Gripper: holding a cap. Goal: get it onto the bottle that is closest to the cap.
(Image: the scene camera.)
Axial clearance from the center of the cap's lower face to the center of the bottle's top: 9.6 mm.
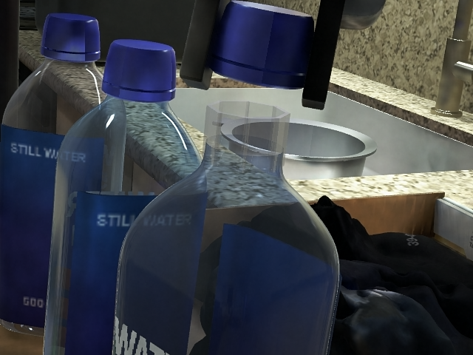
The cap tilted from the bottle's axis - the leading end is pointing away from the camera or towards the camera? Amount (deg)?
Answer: towards, 1 degree
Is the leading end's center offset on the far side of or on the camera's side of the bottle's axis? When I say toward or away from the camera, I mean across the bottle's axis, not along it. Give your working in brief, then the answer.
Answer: Leading end at (257, 77), bottle at (248, 108)
Gap along the axis ≈ 9.6 mm
Pushed straight on, it lands at (254, 108)
Its miss has a component of 1.5 px away from the camera
Scale that way ≈ 0.66 px/mm
Offset = 1.5 / 0.66 = 2.3 mm
=> far side
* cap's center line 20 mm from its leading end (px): (270, 13)
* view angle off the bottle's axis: 78 degrees
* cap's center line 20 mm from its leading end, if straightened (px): (264, 12)
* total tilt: 5 degrees
